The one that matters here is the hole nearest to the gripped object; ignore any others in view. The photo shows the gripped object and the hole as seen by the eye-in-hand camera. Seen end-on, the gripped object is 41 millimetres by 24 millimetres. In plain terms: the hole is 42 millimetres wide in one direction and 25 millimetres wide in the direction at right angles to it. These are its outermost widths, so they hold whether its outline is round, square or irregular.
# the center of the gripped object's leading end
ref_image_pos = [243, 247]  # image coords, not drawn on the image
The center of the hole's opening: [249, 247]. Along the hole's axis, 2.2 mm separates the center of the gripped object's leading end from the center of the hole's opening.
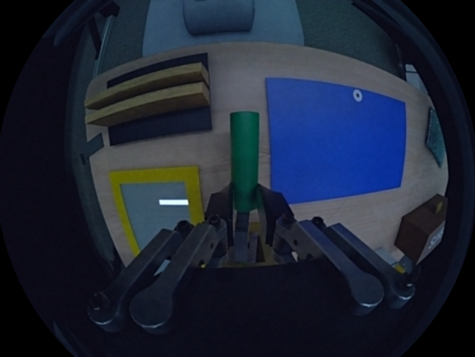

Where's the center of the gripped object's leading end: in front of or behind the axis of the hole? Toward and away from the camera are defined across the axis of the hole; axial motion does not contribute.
in front
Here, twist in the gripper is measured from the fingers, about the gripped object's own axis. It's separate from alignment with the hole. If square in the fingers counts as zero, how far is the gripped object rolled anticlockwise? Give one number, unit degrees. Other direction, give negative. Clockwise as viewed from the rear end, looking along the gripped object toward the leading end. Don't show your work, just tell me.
-9
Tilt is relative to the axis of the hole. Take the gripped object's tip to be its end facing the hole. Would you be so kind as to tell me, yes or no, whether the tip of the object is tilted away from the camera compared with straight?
Yes
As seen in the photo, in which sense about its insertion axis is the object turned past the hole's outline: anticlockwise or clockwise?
clockwise
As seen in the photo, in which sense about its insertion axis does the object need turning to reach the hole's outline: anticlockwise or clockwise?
anticlockwise
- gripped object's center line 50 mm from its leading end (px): [244, 198]
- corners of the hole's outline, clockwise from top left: [235, 235], [259, 234], [265, 262], [236, 263]
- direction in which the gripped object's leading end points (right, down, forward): [0.00, 0.95, 0.31]
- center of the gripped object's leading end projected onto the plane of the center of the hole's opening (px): [243, 249]
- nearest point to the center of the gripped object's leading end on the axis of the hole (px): [249, 245]
